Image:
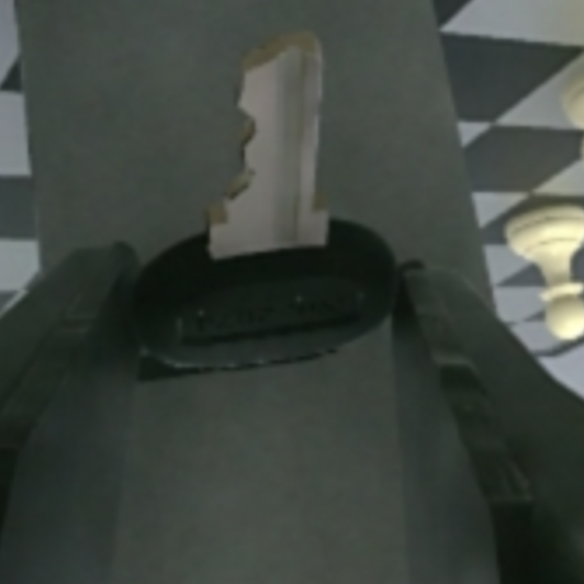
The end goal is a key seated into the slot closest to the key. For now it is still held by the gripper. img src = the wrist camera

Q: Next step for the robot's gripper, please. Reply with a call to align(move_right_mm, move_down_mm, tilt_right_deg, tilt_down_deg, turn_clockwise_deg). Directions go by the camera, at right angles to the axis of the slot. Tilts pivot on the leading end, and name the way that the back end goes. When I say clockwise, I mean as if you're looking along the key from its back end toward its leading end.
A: align(-4.9, -9.2, 0, 4, 0)
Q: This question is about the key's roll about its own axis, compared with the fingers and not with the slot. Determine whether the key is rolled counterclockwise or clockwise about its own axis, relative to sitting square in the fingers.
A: Counterclockwise
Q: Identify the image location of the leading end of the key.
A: [265, 343]
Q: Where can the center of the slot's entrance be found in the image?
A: [230, 328]
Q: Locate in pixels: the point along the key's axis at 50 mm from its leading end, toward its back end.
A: [269, 134]
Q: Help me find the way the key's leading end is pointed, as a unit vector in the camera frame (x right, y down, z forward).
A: [-0.08, 0.43, 0.90]
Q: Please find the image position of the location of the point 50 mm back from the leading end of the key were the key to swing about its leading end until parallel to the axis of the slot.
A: [263, 177]
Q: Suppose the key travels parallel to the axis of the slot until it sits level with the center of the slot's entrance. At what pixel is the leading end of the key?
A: [266, 398]
